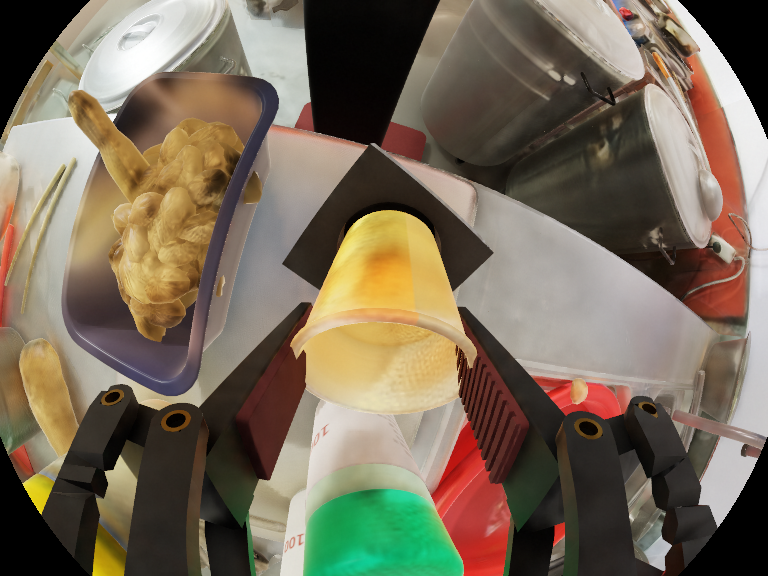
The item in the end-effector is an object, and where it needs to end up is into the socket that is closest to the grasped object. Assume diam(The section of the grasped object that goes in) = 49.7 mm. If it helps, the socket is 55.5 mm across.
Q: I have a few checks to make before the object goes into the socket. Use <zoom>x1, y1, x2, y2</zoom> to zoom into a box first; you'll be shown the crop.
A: <zoom>270, 110, 580, 420</zoom>
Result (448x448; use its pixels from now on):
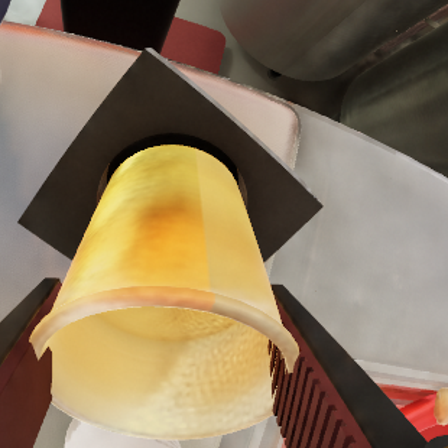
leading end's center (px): [173, 202]
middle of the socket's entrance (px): [171, 207]
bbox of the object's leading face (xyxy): [107, 143, 239, 251]
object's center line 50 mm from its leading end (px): [166, 315]
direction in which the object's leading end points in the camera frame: [0.05, -0.67, 0.74]
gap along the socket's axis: 7.3 mm
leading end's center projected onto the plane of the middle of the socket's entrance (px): [173, 194]

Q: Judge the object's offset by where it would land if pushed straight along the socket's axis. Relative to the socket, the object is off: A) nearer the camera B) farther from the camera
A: A

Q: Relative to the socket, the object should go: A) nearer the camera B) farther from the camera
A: B

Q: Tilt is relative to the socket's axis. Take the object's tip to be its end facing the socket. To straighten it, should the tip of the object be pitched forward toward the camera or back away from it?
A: The tip should be pitched back away from the camera.

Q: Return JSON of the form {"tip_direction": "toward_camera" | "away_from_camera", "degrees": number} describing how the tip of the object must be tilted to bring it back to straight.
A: {"tip_direction": "away_from_camera", "degrees": 12}

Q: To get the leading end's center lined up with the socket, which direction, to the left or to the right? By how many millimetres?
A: left, 0.3 mm

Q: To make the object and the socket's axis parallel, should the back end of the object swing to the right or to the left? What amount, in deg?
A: right, 1°

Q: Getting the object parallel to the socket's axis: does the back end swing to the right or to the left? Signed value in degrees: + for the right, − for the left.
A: 1
